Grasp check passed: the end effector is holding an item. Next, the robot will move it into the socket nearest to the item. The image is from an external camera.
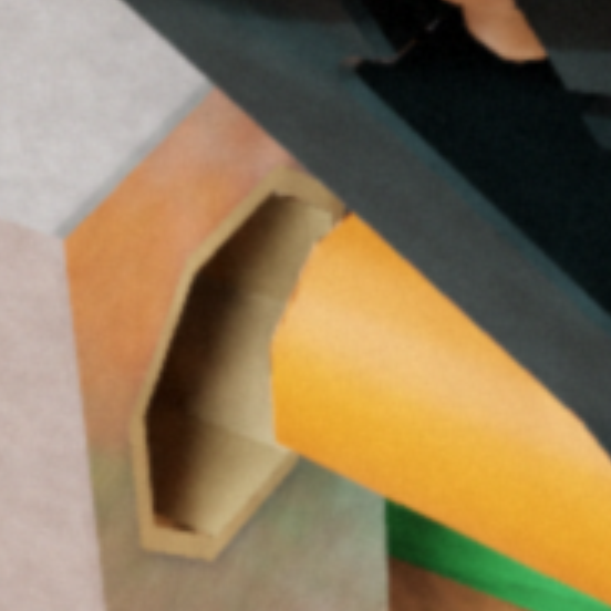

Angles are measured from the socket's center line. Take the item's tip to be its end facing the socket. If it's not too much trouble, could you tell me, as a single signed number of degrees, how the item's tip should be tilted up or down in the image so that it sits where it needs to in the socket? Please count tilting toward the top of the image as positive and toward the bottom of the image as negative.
-4.8°

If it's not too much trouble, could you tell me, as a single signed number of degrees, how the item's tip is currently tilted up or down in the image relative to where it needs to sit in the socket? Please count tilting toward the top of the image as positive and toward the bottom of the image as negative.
+4.8°

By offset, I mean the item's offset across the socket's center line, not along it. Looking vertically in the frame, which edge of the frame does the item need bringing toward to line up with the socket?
The bottom edge

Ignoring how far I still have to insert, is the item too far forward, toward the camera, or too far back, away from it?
It's too far back.

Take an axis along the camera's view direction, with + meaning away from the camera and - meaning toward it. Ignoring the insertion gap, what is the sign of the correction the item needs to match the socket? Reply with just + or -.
-

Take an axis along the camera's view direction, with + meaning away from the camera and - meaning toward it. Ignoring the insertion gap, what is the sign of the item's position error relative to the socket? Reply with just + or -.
+

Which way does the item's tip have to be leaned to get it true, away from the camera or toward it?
Toward

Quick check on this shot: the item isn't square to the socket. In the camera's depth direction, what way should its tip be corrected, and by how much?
Toward the camera, 3.1°

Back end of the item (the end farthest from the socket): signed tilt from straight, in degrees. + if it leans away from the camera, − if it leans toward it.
-3.1°
